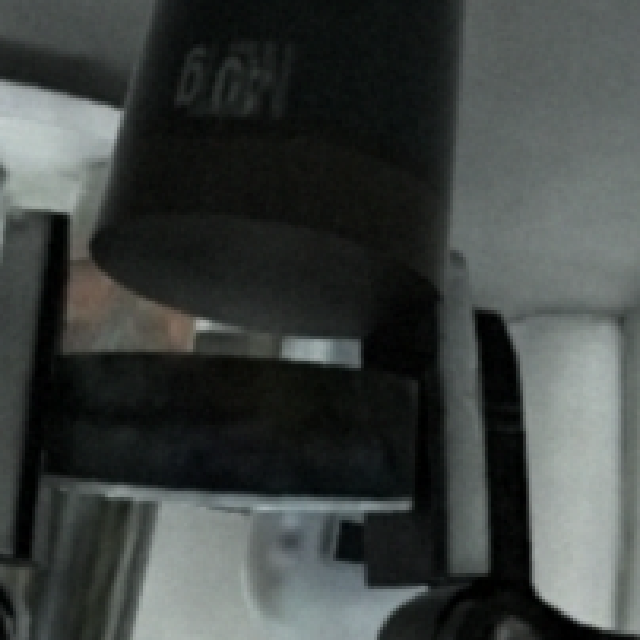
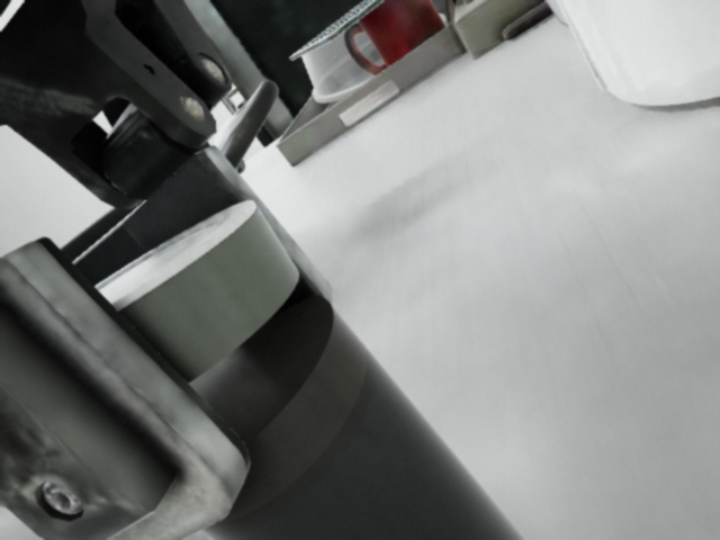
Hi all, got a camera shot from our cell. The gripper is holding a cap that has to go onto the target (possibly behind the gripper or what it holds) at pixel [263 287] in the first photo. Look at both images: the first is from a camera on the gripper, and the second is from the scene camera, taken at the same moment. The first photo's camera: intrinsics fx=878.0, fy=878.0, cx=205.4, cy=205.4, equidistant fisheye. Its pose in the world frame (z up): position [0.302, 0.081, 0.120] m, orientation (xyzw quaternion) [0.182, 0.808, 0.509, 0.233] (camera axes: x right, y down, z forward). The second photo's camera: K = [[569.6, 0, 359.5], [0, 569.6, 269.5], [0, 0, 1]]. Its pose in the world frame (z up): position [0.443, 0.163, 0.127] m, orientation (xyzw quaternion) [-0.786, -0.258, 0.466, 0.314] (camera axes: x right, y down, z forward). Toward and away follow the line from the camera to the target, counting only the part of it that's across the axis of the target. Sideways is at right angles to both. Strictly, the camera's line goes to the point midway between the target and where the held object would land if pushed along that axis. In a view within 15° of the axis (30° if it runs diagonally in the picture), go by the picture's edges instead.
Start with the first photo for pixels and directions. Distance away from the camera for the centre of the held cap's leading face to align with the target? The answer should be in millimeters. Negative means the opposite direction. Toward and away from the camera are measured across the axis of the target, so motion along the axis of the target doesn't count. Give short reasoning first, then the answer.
The first photo: leading end at (230, 379), target at (263, 287)
The second photo: leading end at (187, 339), target at (234, 379)
Let g be the gap along the axis, d the offset away from the first photo's camera, and s the offset to the right in the first photo
s ≈ -1.7 mm
In the first photo it looks 10.4 mm out along the axis: 0.95 g + 0.3 d = 10.4
In the second photo it looks -0.8 mm across the axis (right is positive): 0.82 d + 0.57 s = -0.8
Solving: g = 10.9 mm, d = 0.2 mm
Answer: -0.2
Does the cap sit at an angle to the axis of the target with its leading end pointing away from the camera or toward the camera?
toward
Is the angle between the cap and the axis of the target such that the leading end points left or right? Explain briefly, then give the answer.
Leading end at (230, 379)
10 mm back along its center line: (223, 471)
If it were straight, that would be at (212, 469)
The difference has a component of 11.4 px right
At about 9.43 px/mm, that's 11.4 / 9.43 = 1.2 mm
Its rear end leans asin(1.2 / 10) = 7° that way, so its leading end points left
Answer: left
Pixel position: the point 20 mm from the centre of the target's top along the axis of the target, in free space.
(230, 464)
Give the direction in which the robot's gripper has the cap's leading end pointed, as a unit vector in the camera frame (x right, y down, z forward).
[0.07, -0.95, 0.30]
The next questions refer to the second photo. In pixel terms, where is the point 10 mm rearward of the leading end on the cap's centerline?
(148, 286)
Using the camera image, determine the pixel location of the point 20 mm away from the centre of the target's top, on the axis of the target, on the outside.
(148, 292)
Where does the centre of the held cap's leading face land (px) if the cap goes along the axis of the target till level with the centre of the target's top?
(233, 386)
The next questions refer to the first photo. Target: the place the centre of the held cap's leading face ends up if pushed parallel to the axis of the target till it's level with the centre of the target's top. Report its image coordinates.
(248, 285)
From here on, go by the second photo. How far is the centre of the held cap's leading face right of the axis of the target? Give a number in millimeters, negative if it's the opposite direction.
-0.8
